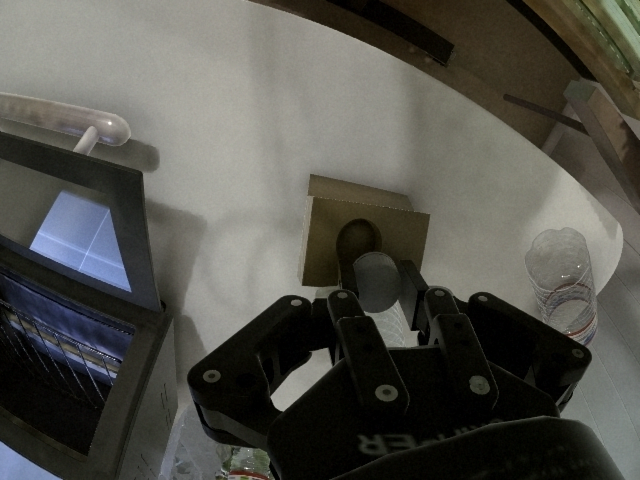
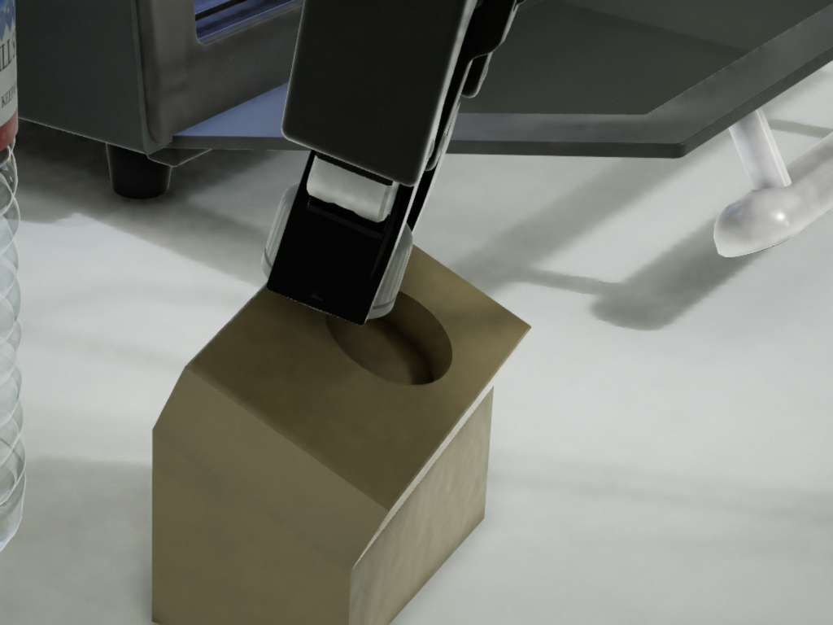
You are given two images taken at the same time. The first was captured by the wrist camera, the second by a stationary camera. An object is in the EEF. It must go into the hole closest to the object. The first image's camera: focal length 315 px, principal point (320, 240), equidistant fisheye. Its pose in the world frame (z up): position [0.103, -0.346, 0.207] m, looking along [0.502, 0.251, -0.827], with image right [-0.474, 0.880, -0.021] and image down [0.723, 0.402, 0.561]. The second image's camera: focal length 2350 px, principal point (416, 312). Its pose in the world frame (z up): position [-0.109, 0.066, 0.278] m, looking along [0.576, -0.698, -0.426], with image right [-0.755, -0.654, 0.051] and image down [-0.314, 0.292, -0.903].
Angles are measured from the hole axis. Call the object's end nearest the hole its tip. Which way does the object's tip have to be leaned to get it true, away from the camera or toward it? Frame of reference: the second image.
Away
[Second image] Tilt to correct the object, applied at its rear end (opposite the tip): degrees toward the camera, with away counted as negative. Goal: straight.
13°
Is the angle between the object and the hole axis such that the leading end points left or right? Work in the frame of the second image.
Right
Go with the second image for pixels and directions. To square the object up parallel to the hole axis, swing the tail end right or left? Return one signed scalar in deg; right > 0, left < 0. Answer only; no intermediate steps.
9
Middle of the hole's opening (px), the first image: (359, 244)
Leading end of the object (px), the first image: (373, 276)
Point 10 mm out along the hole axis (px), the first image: (365, 248)
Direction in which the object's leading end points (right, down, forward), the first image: [0.02, -0.32, 0.95]
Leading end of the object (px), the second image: (327, 281)
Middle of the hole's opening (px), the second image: (388, 332)
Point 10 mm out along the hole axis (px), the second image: (407, 301)
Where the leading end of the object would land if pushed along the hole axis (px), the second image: (312, 308)
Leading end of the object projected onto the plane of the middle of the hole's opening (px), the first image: (367, 272)
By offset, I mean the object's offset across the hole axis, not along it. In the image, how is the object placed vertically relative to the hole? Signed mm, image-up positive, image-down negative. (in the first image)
-16.6 mm
